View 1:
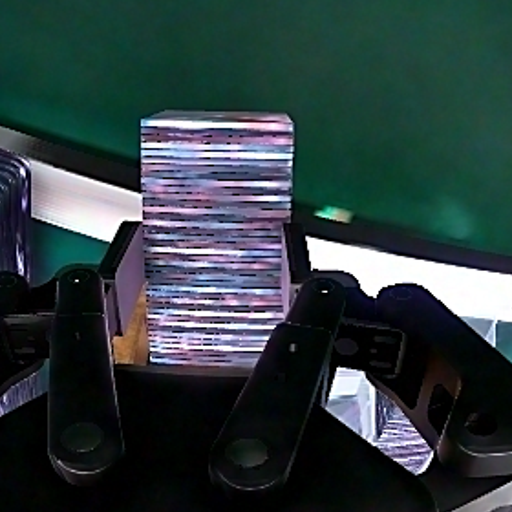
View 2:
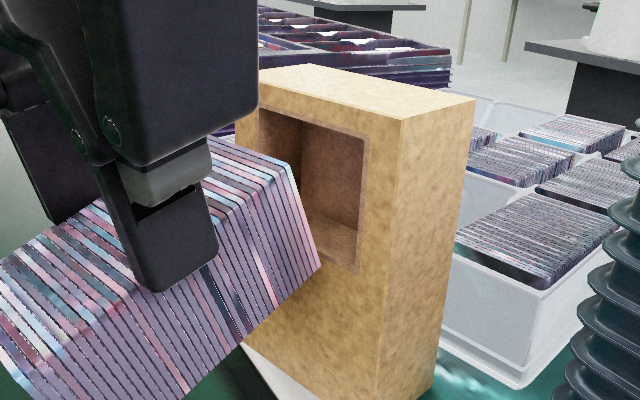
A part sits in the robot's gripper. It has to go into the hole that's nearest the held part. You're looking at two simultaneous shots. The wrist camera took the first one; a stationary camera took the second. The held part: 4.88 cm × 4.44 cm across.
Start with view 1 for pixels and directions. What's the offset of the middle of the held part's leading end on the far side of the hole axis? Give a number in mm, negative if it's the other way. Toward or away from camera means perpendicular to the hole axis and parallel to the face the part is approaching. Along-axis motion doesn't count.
3.1

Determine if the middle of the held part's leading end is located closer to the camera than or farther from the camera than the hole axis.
Farther

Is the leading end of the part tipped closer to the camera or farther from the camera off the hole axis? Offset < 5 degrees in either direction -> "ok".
Closer

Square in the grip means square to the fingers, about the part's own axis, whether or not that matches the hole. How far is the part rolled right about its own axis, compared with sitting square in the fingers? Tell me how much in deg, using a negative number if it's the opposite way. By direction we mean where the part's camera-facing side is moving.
0

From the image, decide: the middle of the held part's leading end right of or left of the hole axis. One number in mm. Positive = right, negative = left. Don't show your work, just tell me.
11.5

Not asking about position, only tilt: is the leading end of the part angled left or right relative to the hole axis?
Left

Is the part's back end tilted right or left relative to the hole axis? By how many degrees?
2 degrees right
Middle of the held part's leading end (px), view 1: [220, 336]
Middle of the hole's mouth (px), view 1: [194, 361]
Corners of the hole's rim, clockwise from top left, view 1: [144, 316], [256, 323], [254, 410], [124, 400]
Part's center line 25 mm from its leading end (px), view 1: [220, 280]
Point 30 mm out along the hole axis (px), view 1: [189, 314]
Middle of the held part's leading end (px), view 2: [258, 197]
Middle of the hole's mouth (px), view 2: [305, 185]
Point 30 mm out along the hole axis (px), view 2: [236, 208]
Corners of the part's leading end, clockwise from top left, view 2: [195, 129], [289, 163], [322, 267], [234, 222]
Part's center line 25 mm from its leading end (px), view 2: [203, 240]
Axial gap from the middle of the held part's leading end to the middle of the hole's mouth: 12.2 mm
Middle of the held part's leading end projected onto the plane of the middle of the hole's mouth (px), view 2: [283, 188]
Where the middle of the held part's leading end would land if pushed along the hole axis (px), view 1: [221, 353]
